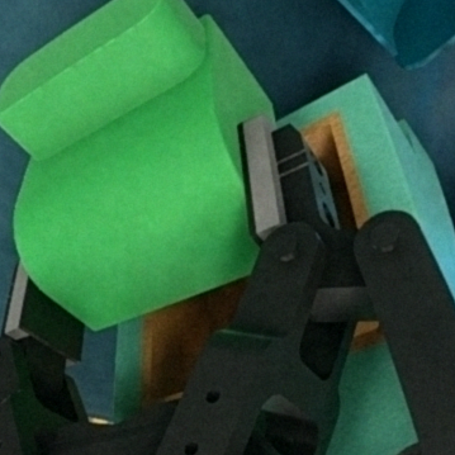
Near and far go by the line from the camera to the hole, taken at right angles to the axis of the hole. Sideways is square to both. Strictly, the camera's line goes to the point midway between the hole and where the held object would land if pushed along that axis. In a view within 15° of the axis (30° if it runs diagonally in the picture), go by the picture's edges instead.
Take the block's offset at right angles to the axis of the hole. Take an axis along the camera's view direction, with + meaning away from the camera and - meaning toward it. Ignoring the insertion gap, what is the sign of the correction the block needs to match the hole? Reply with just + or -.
-

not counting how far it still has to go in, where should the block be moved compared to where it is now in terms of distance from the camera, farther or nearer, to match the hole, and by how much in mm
nearer, 18.7 mm

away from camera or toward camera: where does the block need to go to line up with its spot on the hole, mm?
toward camera, 18.7 mm

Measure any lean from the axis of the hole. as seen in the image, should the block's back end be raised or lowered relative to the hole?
it should be lowered.

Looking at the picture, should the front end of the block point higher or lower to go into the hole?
higher

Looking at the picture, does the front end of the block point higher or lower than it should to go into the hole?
lower
